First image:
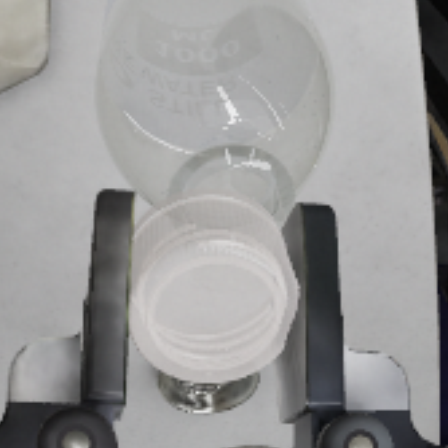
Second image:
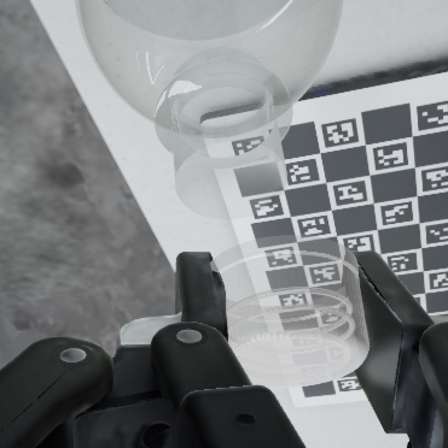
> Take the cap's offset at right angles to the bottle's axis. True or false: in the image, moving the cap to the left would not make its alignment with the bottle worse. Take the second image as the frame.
True

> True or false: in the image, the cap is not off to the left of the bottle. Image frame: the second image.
True

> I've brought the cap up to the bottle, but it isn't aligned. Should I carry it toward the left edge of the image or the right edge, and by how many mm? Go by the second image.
The left edge, 7.4 mm

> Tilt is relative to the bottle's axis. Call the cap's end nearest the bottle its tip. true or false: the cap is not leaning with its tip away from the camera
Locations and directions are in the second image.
true

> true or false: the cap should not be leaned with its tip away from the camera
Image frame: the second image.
false

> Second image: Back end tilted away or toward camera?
away

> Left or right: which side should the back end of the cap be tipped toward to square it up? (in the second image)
Right

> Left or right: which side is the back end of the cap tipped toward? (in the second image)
Left

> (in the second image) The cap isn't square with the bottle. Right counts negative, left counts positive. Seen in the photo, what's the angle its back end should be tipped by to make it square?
-2°

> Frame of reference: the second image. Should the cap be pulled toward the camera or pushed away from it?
pulled

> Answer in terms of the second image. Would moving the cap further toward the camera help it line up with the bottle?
Yes

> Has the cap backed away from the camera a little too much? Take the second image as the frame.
Yes
